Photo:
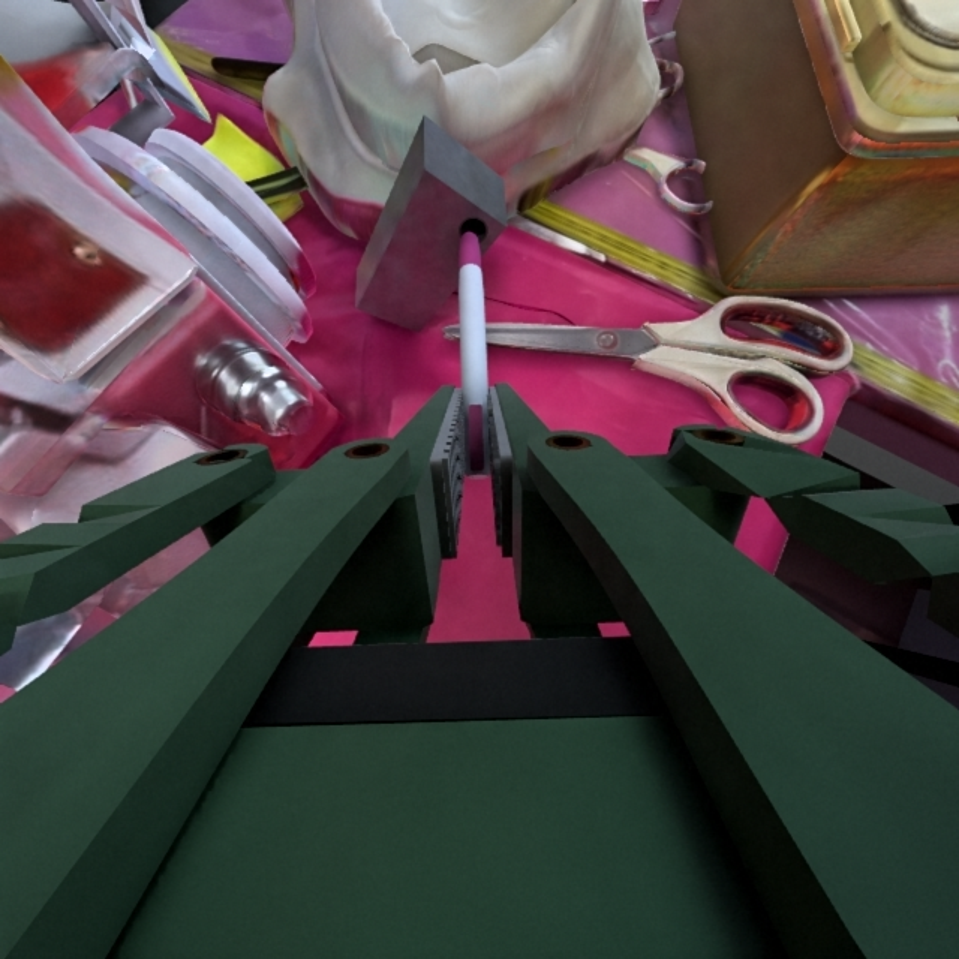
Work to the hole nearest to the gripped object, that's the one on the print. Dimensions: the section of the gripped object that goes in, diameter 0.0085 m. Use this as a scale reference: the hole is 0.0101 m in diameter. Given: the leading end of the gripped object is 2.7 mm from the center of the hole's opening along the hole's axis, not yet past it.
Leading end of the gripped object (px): (469, 236)
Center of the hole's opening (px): (473, 231)
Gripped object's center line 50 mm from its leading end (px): (473, 351)
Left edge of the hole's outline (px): (460, 231)
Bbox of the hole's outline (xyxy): [460, 218, 486, 243]
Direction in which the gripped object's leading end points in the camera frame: [-0.04, -0.98, 0.21]
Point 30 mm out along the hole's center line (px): (476, 297)
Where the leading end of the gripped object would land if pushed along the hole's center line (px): (468, 230)

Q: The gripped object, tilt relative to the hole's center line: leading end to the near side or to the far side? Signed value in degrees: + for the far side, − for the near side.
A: 0
